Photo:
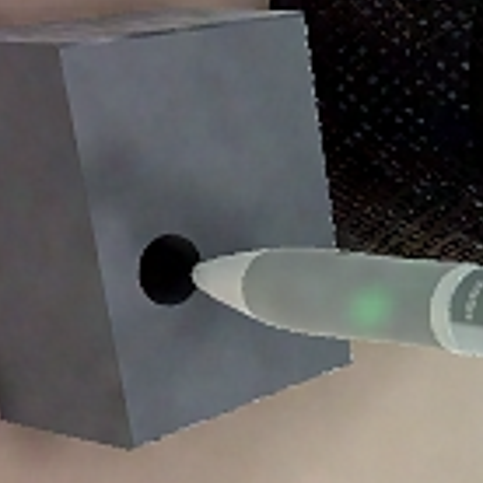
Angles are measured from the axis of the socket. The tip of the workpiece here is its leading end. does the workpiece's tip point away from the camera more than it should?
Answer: yes
